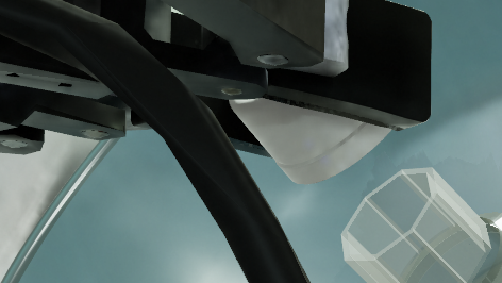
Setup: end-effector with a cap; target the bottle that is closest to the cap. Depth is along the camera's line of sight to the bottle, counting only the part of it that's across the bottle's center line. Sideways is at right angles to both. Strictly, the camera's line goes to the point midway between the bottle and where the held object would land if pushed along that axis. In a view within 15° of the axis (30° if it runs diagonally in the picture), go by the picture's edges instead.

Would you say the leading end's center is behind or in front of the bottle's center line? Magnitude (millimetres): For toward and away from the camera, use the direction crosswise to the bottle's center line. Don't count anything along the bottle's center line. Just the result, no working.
6.3 mm behind

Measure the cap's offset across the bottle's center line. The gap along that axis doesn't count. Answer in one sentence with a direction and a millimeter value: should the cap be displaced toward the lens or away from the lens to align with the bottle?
It should be displaced 6.3 mm toward the lens.

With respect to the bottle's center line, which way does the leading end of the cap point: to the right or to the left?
Left

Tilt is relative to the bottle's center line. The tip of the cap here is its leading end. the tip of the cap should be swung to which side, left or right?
right

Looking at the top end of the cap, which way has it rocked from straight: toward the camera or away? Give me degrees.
Away from the camera, 3°
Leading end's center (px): (350,129)
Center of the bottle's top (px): (387,213)
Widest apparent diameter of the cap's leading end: 156 px
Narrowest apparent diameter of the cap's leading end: 58 px
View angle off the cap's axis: 68°
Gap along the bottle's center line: 15.0 mm
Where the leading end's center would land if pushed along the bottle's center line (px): (400,181)
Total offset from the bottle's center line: 8.7 mm
